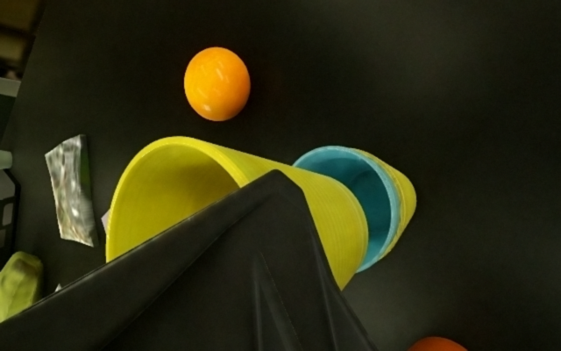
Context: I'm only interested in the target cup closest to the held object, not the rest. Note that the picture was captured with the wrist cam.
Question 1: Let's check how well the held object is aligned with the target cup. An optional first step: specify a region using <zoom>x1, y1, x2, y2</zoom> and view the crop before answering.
<zoom>260, 101, 510, 351</zoom>
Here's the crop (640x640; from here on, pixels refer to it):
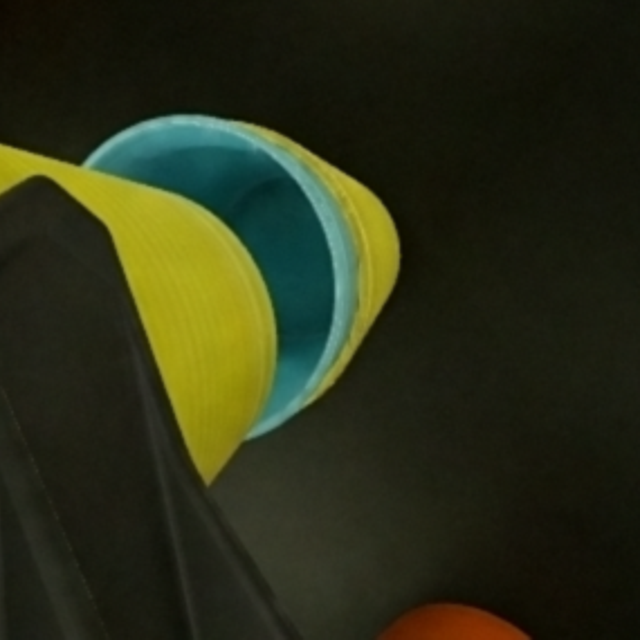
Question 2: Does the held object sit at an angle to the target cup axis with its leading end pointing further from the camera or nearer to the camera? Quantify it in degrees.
0.0 deg
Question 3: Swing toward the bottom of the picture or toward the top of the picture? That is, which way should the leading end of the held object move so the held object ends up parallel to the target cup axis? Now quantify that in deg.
0.4 deg down
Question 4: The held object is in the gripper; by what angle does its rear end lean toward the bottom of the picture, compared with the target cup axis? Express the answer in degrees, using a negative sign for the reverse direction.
0.4
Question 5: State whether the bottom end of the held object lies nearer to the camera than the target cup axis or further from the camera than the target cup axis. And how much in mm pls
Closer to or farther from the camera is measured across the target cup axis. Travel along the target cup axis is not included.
8.2 mm nearer
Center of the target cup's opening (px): (177, 279)
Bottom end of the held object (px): (142, 328)
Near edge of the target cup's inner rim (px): (328, 240)
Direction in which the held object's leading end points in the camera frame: [0.59, -0.01, 0.81]
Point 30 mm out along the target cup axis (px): (111, 294)
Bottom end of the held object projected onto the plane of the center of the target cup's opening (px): (217, 306)
